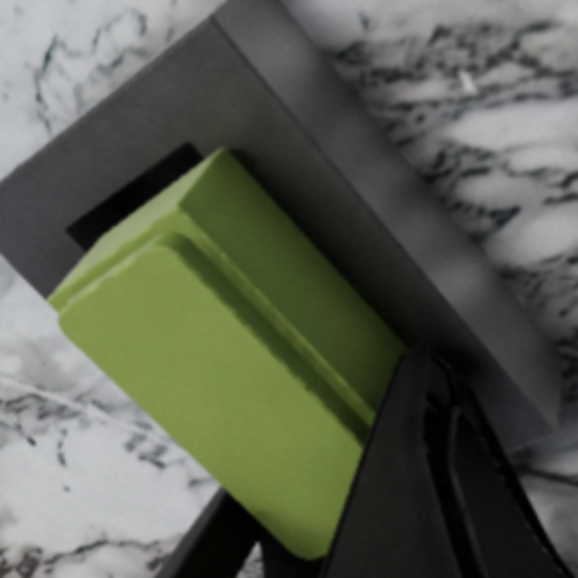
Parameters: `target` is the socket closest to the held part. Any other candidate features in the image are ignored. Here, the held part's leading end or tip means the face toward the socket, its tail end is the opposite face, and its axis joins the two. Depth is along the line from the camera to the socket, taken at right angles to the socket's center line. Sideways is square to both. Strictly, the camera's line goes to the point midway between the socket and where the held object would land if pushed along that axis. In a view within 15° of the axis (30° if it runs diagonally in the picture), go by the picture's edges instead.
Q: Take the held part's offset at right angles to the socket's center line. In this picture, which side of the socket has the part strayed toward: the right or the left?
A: It has strayed toward the right.

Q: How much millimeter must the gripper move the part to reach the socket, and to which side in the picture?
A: 6 mm to the left

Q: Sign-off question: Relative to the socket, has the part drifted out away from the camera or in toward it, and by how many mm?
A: In toward the camera, 5 mm

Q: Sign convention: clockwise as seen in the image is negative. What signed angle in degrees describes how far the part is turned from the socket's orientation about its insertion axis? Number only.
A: 2

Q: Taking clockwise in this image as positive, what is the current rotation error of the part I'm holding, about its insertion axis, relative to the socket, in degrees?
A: -2°

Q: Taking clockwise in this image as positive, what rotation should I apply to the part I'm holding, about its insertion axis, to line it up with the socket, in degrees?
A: +2°
